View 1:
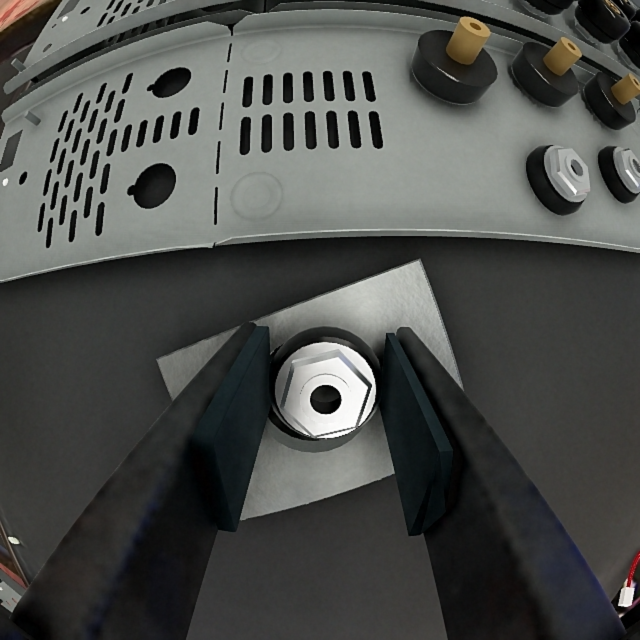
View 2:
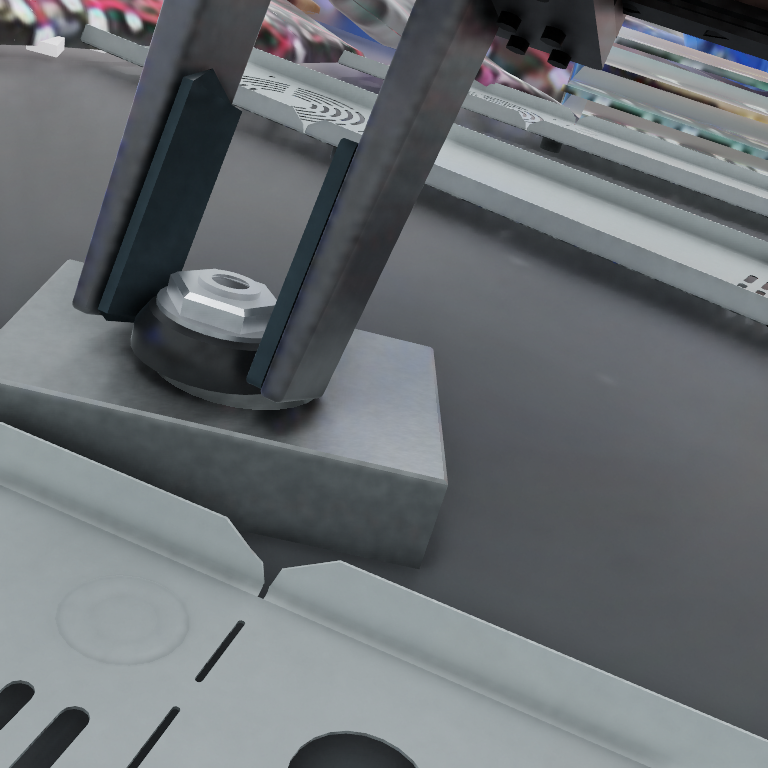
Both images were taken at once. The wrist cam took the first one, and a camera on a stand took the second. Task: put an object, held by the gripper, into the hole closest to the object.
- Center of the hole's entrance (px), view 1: (312,397)

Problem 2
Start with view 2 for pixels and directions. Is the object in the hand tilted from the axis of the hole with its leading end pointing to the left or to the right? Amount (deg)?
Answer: Left, 2°
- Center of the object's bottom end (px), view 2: (211,356)
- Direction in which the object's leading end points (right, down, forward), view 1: [0.00, -0.07, 1.00]
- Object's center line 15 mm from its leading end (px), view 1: (325,399)
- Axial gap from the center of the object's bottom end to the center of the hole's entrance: 2.0 mm
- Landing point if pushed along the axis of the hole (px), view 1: (324,380)

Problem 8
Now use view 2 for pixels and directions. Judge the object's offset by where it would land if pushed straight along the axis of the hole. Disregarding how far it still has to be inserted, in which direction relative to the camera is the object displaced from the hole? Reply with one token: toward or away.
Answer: toward

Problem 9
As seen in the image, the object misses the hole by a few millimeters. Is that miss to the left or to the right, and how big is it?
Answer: To the left, 4.9 mm
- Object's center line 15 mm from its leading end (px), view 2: (230,281)

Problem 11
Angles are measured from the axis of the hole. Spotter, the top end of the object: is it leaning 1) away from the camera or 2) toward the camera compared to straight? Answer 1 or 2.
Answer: 1

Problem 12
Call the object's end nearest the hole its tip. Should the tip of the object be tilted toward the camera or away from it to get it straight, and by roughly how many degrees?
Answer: Away from the camera, 3°
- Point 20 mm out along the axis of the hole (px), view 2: (258,267)
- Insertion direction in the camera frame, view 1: [-0.01, 0.00, 1.00]
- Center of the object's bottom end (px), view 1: (325,381)
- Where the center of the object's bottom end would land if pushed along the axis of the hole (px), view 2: (210,366)
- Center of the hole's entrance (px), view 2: (237,364)
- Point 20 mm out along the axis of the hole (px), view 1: (311,420)
